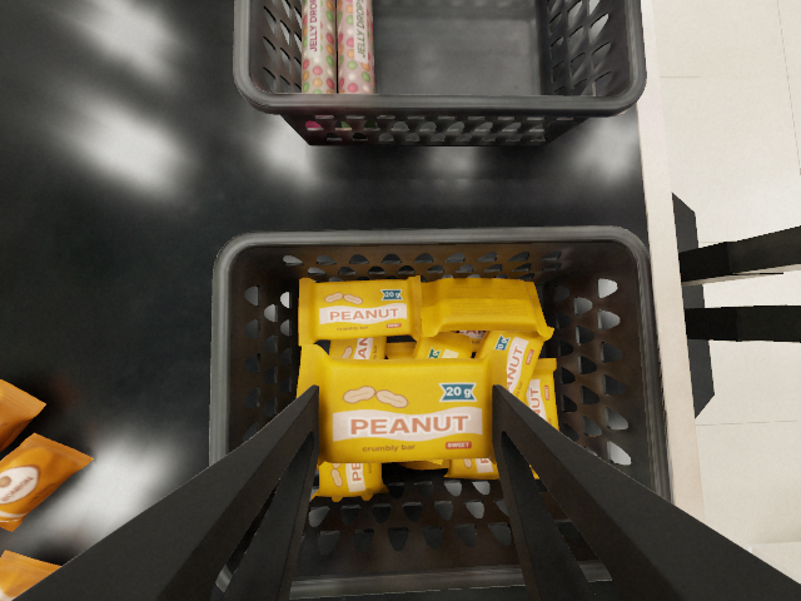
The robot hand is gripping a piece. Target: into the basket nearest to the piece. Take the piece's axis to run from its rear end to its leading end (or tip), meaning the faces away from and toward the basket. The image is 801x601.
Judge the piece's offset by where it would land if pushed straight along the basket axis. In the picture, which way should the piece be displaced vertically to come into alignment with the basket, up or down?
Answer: Down
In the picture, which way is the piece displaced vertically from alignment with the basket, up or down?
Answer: Up
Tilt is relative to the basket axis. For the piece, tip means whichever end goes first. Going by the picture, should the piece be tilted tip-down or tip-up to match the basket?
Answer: tip-down
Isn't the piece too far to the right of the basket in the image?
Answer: No
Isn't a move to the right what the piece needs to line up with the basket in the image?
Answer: Yes
